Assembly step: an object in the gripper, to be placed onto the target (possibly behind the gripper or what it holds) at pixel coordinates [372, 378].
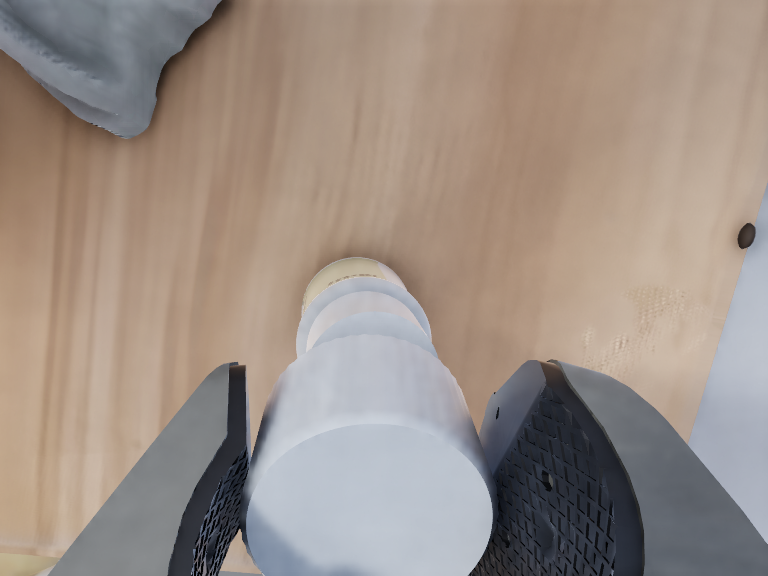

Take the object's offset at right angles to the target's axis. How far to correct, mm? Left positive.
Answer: -3 mm
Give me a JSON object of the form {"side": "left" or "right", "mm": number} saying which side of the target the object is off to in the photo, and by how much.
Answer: {"side": "left", "mm": 3}
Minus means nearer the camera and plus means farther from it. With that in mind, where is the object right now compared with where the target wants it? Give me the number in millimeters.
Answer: -3 mm
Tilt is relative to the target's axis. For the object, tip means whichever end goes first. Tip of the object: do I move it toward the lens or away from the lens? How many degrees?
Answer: Away from the lens, 8°
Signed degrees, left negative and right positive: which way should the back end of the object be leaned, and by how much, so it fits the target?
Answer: +4°
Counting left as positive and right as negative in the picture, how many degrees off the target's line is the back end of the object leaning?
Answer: 4°
